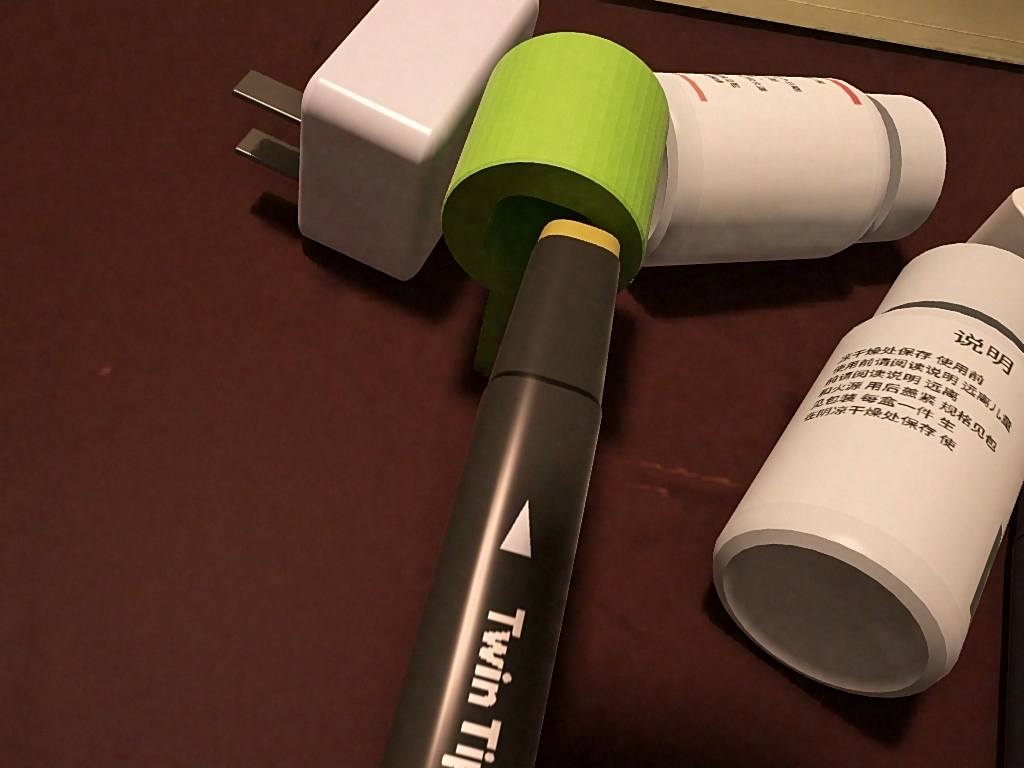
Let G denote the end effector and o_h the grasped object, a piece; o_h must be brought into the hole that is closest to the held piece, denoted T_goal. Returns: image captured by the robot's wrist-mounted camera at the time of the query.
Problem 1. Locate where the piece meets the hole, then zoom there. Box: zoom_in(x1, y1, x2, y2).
zoom_in(310, 180, 870, 740)
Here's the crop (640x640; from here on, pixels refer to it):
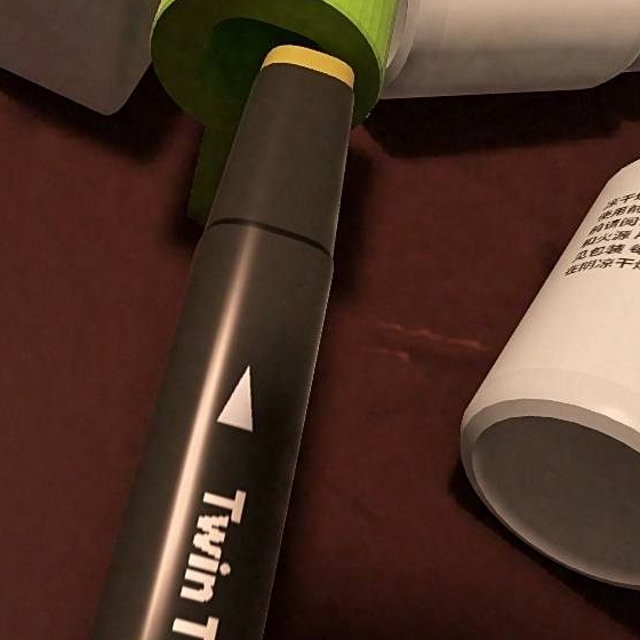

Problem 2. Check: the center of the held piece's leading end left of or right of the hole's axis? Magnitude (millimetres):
Right, 5.2 mm

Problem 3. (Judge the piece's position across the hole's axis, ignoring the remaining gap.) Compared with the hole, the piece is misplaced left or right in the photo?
Right

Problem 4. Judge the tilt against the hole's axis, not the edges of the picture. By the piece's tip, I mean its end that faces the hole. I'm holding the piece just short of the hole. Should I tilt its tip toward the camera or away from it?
Away from the camera.

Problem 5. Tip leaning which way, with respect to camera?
Toward the camera.

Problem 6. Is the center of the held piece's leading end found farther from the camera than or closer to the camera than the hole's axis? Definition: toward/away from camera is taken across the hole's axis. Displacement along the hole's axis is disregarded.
Closer

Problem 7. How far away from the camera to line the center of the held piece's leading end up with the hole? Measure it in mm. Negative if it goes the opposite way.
3.2

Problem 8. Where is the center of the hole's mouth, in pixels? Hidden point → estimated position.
[263, 70]

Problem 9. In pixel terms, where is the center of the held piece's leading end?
[306, 74]

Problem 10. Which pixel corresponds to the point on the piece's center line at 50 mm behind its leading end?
[211, 478]

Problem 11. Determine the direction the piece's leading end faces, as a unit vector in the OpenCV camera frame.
[0.22, -0.85, 0.47]

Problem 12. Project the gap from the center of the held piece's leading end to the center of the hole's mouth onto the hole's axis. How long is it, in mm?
1.9 mm

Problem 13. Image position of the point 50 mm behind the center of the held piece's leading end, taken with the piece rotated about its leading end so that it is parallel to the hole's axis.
[211, 459]

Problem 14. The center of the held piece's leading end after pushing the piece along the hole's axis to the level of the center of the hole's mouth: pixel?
[309, 63]

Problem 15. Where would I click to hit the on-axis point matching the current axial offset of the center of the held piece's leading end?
[260, 81]

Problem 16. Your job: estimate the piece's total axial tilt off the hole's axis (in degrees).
6°
